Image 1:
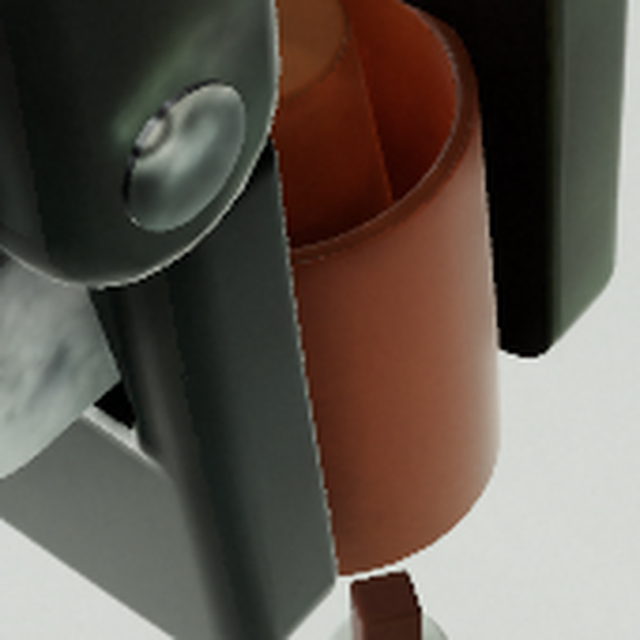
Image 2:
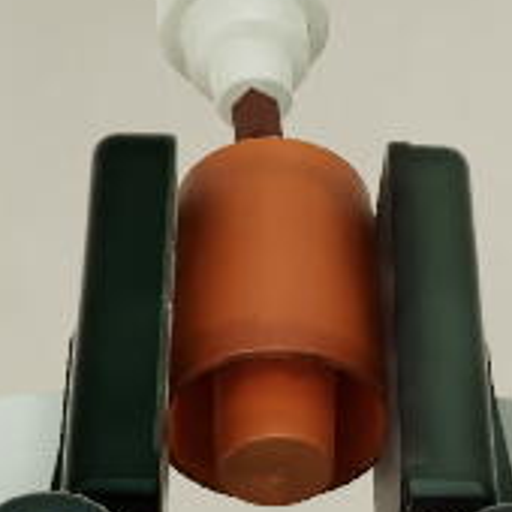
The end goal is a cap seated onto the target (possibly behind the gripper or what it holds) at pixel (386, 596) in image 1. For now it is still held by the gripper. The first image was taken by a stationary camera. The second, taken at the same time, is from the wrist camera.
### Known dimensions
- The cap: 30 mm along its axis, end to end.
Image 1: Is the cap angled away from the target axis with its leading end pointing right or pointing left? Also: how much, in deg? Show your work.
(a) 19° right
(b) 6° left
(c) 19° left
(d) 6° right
Leading end at (334, 440)
10 mm back along its center line: (308, 323)
If it were straight, that would be at (328, 317)
The difference has a component of 20.1 px left
At about 19.98 px/mm, that's 20.1 / 19.98 = 1.0 mm
Its tail end leans asin(1.0 / 10) = 6° that way, so its leading end points right
Answer: d

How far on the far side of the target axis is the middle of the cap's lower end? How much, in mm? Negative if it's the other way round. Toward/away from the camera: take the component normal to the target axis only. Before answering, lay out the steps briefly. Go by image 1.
Image 1: leading end at (334, 440), target at (386, 596)
Image 2: leading end at (273, 209), target at (260, 146)
Let g be the gap along the axis, d the offset away from image 1's camera, and s the offset to the right in image 1
s ≈ -2.6 mm
In image 1 it looks 8.5 mm out along the axis: 0.57 g + 0.82 d + 0.01 s = 8.5
In image 2 it looks 5.8 mm out along the axis: 0.7 g - 0.39 d + 0.59 s = 5.8
Solving: g = 11.7 mm, d = 2.2 mm
Answer: 2.2

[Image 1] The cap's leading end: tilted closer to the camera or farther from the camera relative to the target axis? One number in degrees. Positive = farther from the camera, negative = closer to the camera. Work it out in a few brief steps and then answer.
Leading end at (334, 440)
10 mm back along its center line: (308, 323)
If it were straight, that would be at (328, 317)
The difference has a component of 5.5 px closer to the camera
At about 14.87 px/mm, that's 5.5 / 14.87 = 0.4 mm
Its tail end leans asin(0.4 / 10) = 2° that way, so its leading end points farther from the camera
Answer: 2

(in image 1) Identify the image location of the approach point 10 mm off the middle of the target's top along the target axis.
(384, 490)

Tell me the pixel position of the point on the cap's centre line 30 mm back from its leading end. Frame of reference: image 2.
(275, 471)

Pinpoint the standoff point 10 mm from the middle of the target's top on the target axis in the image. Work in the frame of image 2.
(270, 221)

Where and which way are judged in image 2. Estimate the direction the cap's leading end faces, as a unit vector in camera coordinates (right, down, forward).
[-0.06, -0.70, 0.71]

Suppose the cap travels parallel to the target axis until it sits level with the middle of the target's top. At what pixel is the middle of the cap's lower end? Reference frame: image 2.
(261, 121)

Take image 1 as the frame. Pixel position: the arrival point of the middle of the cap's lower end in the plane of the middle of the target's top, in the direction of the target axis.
(340, 566)
